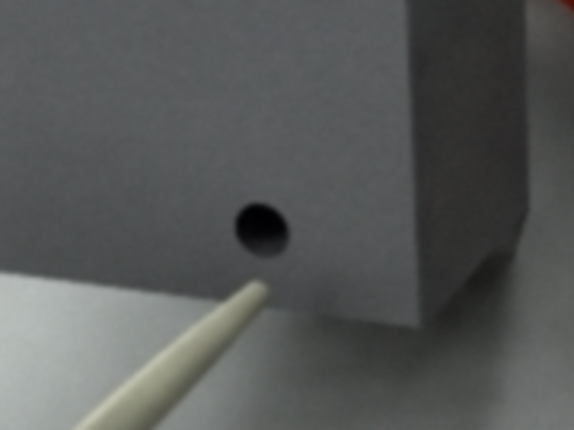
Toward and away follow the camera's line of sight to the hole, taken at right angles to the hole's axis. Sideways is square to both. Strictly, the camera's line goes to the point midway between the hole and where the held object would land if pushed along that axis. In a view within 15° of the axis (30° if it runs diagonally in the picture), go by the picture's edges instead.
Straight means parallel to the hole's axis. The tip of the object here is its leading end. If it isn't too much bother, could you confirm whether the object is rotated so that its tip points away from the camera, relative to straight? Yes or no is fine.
Yes
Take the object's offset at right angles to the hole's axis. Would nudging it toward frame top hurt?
No
